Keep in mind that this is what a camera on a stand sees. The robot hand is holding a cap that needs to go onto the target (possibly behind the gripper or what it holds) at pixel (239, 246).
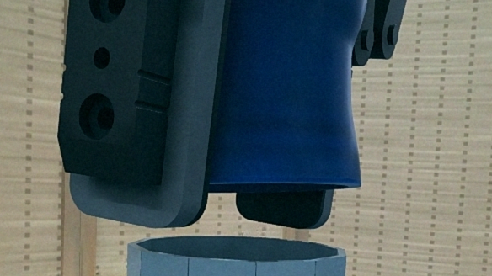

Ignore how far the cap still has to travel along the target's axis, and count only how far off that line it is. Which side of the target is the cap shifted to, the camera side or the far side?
The far side, 5.0 mm.

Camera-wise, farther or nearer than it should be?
Farther

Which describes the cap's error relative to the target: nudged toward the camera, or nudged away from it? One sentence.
It's nudged away from the camera.

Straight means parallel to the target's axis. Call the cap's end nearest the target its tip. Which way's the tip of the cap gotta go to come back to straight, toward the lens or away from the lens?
Away

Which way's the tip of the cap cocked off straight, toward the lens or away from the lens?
Toward

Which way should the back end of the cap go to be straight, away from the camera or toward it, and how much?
Toward the camera, 3 degrees.

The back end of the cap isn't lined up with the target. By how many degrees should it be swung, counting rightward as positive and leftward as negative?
+4°

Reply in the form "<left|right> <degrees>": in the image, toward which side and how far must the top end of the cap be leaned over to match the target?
right 4

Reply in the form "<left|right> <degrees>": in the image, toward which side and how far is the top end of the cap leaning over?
left 4
